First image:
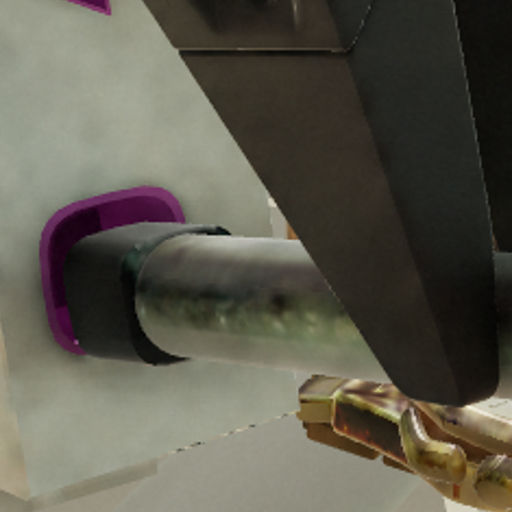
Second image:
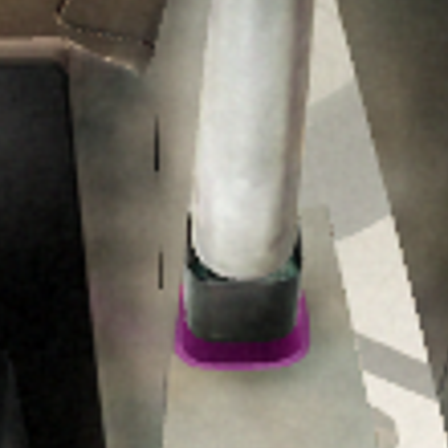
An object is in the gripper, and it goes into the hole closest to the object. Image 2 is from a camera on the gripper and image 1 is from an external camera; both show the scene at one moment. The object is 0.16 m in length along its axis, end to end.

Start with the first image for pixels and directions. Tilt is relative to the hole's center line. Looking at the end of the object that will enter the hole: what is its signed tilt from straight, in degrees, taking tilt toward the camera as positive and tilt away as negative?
-2°

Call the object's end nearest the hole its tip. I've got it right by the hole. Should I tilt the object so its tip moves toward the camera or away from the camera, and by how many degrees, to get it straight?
Tip toward the camera, 2°

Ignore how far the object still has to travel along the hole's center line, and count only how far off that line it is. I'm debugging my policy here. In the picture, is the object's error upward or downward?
Downward

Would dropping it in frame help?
No

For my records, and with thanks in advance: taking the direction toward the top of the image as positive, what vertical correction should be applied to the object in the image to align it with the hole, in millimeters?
+1.8 mm

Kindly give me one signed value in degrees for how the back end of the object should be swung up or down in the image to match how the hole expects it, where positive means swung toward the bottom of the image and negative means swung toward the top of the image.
+6°

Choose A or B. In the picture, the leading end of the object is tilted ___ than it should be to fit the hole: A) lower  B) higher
A

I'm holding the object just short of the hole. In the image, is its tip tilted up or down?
Down

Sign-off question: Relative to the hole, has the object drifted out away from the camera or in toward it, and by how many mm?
Out away from the camera, 0.8 mm
